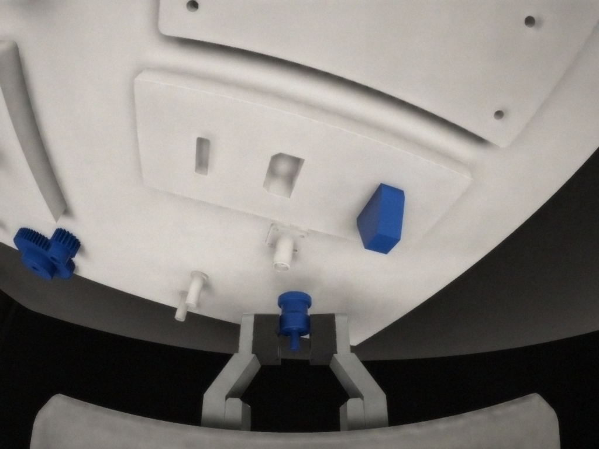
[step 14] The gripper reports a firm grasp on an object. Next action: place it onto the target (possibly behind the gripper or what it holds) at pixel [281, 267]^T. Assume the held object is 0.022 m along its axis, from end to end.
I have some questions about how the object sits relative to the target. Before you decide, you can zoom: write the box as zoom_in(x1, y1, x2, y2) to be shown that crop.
zoom_in(210, 230, 360, 380)
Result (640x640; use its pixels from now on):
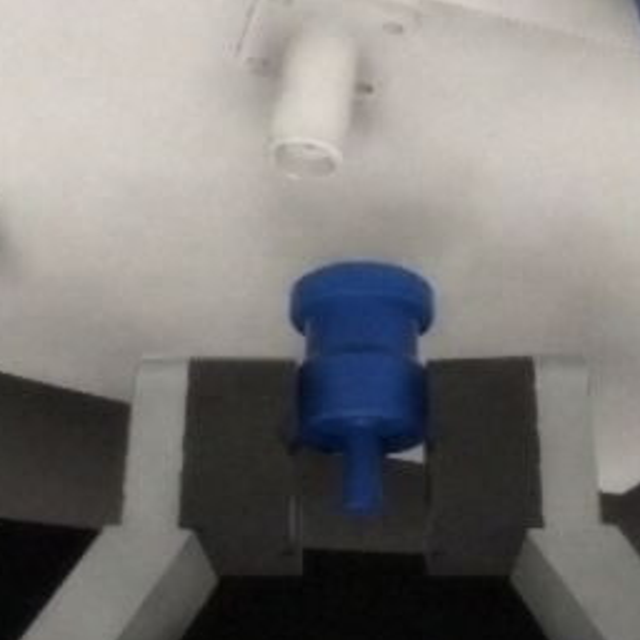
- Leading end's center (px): (361, 291)
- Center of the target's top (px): (304, 162)
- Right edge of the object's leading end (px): (433, 293)
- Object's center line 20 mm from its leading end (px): (361, 485)
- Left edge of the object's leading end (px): (289, 288)
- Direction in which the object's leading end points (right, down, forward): [0.00, -0.78, 0.62]
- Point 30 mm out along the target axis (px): (261, 432)
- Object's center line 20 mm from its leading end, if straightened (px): (337, 483)
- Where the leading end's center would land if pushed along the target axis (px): (377, 169)
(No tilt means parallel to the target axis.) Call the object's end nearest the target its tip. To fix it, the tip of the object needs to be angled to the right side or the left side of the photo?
It needs to be angled to the right side.
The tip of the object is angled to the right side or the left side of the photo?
It is angled to the left side.
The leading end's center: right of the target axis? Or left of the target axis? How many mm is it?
Right, 7.6 mm
